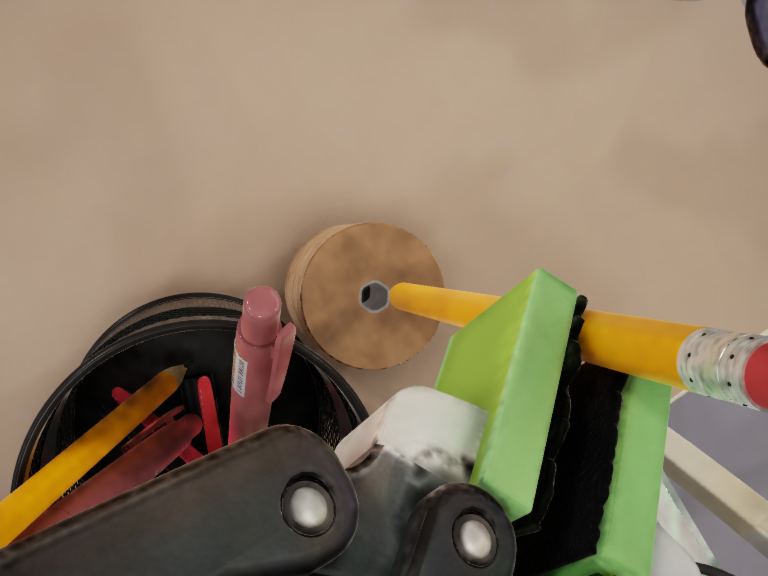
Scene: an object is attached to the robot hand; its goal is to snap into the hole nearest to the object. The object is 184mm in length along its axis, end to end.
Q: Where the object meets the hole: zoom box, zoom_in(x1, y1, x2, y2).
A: zoom_in(340, 260, 440, 360)
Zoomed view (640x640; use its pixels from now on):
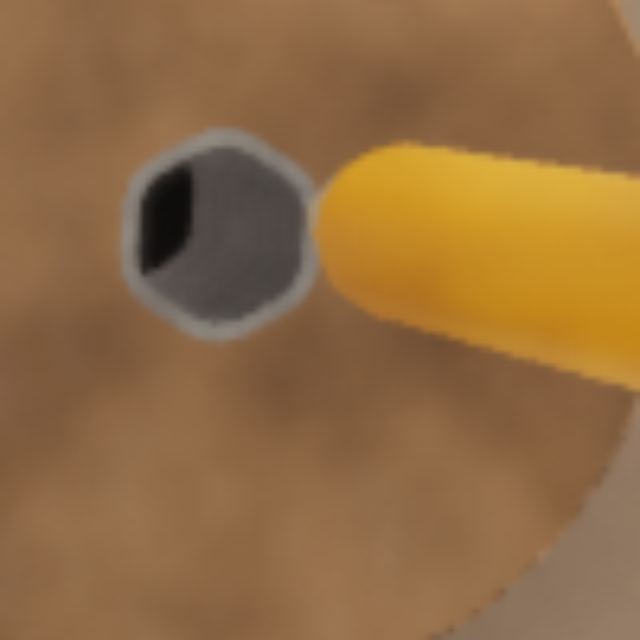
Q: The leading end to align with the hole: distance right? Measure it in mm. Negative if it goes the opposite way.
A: -3.7
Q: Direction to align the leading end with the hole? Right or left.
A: left
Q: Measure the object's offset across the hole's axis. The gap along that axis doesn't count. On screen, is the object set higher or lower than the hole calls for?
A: higher
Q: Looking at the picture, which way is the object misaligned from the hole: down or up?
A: Up
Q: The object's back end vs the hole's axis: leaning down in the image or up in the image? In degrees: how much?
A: 1.0 deg up
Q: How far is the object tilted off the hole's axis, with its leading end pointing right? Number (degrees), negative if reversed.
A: 0.7
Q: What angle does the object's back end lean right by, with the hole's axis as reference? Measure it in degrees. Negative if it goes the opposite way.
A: -0.7
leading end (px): [310, 213]
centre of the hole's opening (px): [221, 235]
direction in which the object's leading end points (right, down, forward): [-0.20, -0.04, 0.98]
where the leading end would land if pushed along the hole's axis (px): [300, 210]
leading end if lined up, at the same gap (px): [230, 238]
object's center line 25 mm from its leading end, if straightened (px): [443, 249]
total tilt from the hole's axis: 1.2 deg
